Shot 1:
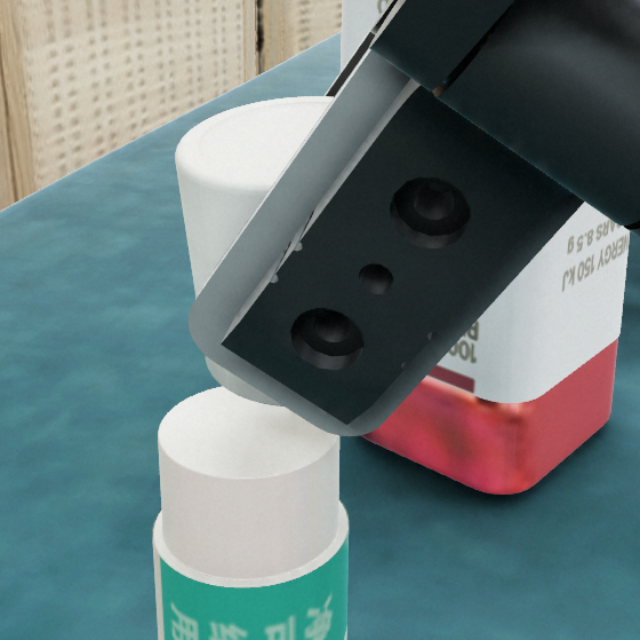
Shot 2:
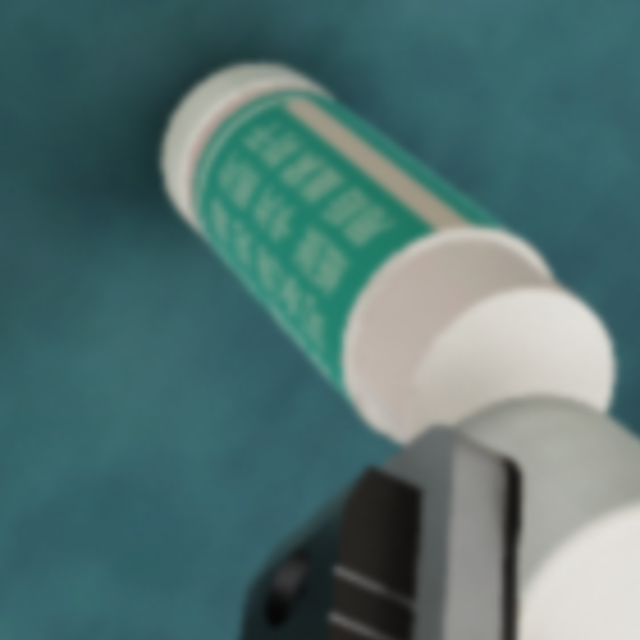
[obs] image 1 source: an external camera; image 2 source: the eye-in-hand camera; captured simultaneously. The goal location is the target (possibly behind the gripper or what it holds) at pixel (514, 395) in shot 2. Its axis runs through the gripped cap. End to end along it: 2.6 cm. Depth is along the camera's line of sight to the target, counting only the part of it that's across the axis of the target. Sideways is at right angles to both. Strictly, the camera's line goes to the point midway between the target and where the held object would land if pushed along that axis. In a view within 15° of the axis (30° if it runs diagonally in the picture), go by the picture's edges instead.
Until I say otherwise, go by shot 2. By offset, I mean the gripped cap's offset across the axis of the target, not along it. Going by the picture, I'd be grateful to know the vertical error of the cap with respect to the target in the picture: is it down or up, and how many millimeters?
Down, 8.1 mm
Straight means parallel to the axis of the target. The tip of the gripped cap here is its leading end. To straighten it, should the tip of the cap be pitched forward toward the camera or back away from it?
The tip should be pitched forward toward the camera.
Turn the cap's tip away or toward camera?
toward
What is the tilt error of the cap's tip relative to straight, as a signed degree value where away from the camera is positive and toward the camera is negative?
+7°
